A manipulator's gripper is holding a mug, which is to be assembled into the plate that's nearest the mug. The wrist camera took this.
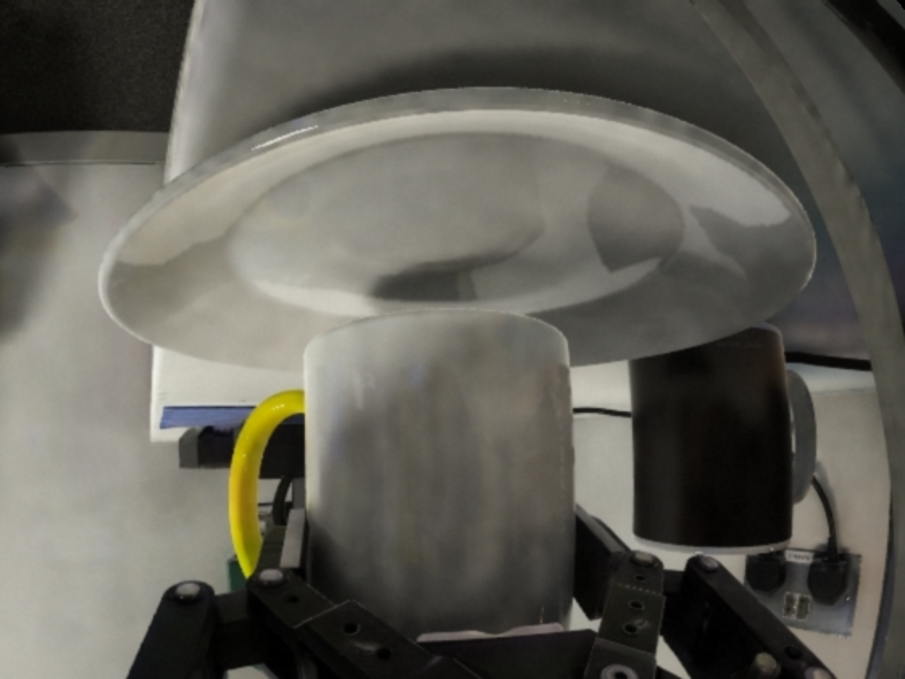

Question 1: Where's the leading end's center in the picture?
(435, 347)
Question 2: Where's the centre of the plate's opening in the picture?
(462, 321)
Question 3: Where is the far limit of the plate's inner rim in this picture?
(459, 374)
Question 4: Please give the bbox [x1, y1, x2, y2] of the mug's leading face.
[306, 305, 564, 372]
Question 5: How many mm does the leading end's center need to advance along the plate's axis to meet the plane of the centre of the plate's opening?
3.8 mm
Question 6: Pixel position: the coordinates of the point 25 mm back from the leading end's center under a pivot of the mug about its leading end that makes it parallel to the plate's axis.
(439, 427)
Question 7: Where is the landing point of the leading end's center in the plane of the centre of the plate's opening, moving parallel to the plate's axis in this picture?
(435, 335)
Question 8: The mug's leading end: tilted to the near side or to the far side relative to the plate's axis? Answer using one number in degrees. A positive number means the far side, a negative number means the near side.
2
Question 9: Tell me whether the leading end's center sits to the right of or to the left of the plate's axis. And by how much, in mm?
8.3 mm left
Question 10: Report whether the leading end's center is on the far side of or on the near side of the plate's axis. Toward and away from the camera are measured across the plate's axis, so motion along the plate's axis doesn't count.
far side
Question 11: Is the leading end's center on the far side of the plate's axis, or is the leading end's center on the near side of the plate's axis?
far side
